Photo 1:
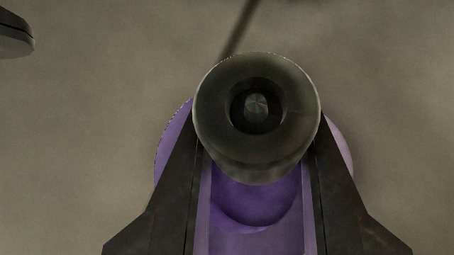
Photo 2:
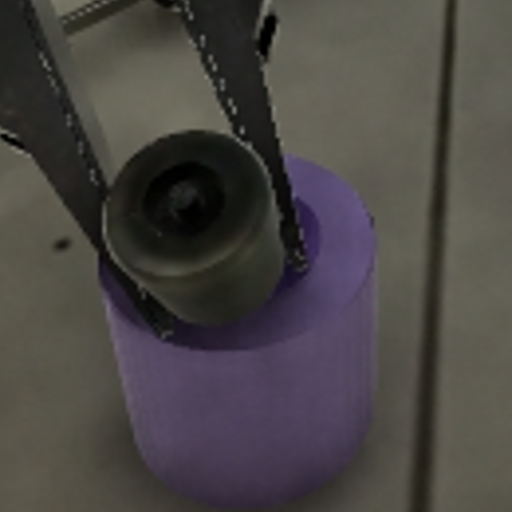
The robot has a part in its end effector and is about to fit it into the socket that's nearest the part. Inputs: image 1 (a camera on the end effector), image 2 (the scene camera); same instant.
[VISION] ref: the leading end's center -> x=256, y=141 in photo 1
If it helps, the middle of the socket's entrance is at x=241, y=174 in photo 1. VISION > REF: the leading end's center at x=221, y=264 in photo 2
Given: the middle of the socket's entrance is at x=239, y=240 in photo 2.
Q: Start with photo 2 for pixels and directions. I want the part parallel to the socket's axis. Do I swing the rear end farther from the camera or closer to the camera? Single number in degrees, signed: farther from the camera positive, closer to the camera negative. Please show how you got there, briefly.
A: Leading end at x=221, y=264
20 mm back along its center line: x=181, y=194
If it were straight, that would be at x=208, y=149
The difference has a component of 33.3 px closer to the camera
At about 5.59 px/mm, that's 33.3 / 5.59 = 6.0 mm
Its rear end leans asin(6.0 / 20) = 17° that way, so its leading end points farther from the camera
=> 17

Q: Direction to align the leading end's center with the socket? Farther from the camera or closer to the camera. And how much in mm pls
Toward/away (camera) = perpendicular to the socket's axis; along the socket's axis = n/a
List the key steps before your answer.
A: Photo 2: leading end at x=221, y=264, socket at x=239, y=240
Photo 1: leading end at x=256, y=141, socket at x=241, y=174
Let g be the gap along the axis, d the offset away from photo 2's camera, and s the offset to the right in photo 2
s ≈ -2.6 mm
In photo 2 it looks -2.8 mm out along the axis: 0.7 g + 0.71 d + 0.01 s = -2.8
In photo 1 it looks -6.1 mm across the axis (down is positive): 0.97 d - 0.24 s = -6.1
Solving: g = 3.1 mm, d = -6.9 mm
=> Farther, 6.9 mm

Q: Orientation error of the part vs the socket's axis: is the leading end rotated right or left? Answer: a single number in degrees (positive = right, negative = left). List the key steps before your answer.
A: Leading end at x=221, y=264
20 mm back along its center line: x=181, y=194
If it were straight, that would be at x=208, y=149
The difference has a component of 31.1 px left
At about 8.55 px/mm, that's 31.1 / 8.55 = 3.6 mm
Its rear end leans asin(3.6 / 20) = 10° that way, so its leading end points right
=> 10
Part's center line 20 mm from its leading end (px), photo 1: x=255, y=102
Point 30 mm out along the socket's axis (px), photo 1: x=183, y=177
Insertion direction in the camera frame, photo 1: [0.30, 0.07, 0.95]
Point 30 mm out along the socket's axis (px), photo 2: x=221, y=68
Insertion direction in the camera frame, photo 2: [-0.01, 0.82, 0.57]
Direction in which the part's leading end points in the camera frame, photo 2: [0.11, 0.58, 0.80]
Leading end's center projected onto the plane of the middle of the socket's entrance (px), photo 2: x=223, y=280
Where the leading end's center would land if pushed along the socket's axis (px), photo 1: x=260, y=142
